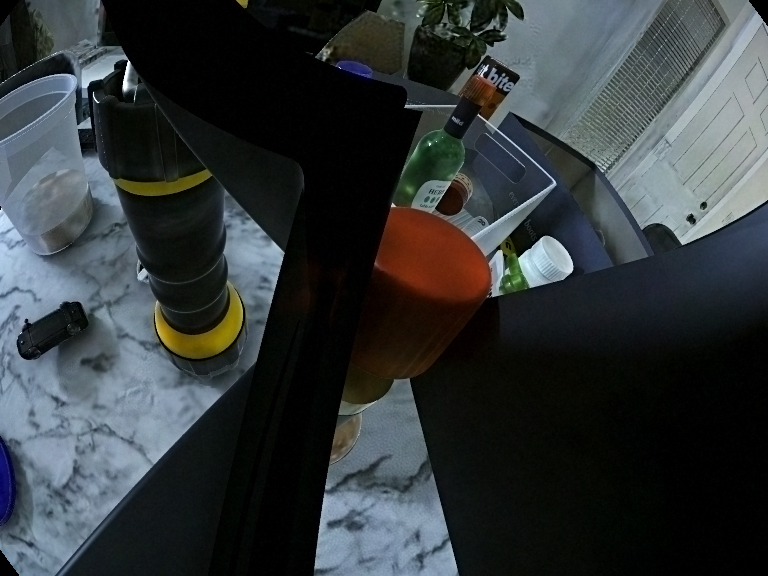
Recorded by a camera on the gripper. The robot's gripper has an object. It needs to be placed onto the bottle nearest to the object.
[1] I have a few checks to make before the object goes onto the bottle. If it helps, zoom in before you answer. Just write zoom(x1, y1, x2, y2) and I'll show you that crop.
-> zoom(260, 210, 520, 470)
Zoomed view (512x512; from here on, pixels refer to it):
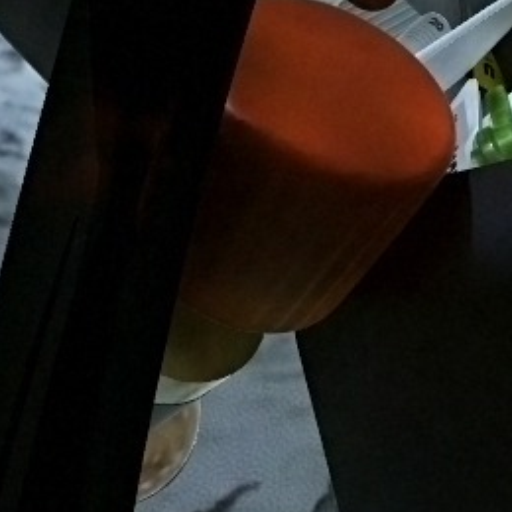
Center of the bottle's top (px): (192,304)
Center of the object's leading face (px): (248,232)
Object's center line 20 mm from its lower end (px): (330,89)
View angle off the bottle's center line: 25°
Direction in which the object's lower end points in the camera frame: [-0.33, 0.67, 0.67]
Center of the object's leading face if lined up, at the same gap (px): (243,244)
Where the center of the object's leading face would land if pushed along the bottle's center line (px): (196,294)
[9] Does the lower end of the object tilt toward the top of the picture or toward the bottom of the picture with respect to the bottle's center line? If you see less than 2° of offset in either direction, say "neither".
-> Down
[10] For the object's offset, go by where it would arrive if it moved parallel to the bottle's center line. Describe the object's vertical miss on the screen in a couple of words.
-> Too far up
